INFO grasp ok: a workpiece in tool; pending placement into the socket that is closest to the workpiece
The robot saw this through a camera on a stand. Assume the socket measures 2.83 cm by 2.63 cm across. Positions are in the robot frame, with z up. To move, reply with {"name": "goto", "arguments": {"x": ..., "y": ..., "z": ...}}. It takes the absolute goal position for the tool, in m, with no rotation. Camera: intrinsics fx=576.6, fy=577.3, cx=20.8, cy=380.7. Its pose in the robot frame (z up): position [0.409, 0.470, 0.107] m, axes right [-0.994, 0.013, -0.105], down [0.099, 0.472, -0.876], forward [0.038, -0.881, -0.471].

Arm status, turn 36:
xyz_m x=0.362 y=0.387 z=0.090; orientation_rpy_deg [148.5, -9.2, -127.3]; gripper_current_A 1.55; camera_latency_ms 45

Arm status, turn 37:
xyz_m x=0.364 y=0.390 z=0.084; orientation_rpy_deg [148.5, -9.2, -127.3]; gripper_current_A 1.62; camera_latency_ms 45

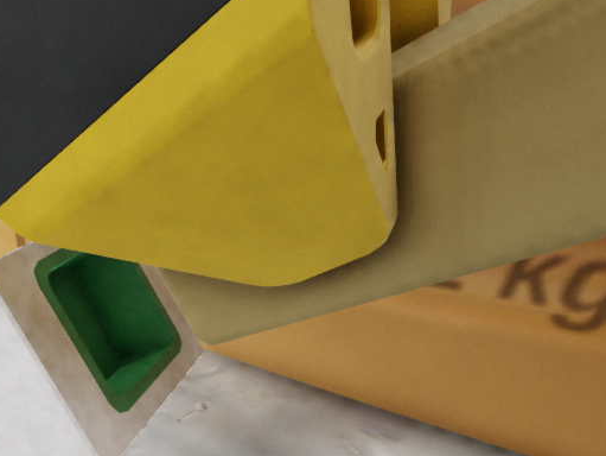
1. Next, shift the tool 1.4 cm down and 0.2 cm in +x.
{"name": "goto", "arguments": {"x": 0.366, "y": 0.390, "z": 0.070}}
